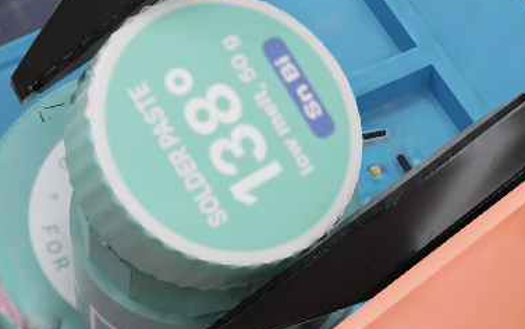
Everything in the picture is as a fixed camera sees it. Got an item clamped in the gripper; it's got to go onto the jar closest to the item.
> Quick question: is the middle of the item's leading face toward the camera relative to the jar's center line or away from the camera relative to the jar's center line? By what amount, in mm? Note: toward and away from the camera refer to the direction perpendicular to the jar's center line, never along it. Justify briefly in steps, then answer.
Leading end at (200, 153), jar at (195, 184)
Gap along the axis ≈ 8.5 mm
Pushed straight on, it lands at (197, 185)
Its miss has a component of 1.6 px toward the camera
Scale that way ≈ 6.21 px/mm
Offset = 1.6 / 6.21 = 0.3 mm
Final answer: Toward, 0.3 mm

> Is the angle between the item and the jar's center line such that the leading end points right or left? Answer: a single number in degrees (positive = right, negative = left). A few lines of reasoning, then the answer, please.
Leading end at (200, 153)
10 mm back along its center line: (225, 130)
If it were straight, that would be at (204, 112)
The difference has a component of 22.6 px right
At about 7.73 px/mm, that's 22.6 / 7.73 = 2.9 mm
Its upper end leans asin(2.9 / 10) = 17° that way, so its leading end points left
Final answer: -17

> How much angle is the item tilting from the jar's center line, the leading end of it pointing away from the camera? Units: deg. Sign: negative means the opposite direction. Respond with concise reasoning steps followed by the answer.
Leading end at (200, 153)
10 mm back along its center line: (225, 130)
If it were straight, that would be at (204, 112)
The difference has a component of 13.6 px toward the camera
At about 6.48 px/mm, that's 13.6 / 6.48 = 2.1 mm
Its upper end leans asin(2.1 / 10) = 12° that way, so its leading end points away from the camera
Final answer: 12
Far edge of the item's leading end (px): (220, 24)
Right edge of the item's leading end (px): (330, 178)
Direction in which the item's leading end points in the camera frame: [-0.37, 0.25, 0.89]
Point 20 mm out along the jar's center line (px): (202, 103)
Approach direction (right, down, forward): [-0.10, 0.49, 0.86]
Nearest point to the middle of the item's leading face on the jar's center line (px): (198, 151)
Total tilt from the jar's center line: 21 degrees
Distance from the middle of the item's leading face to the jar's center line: 0.4 mm
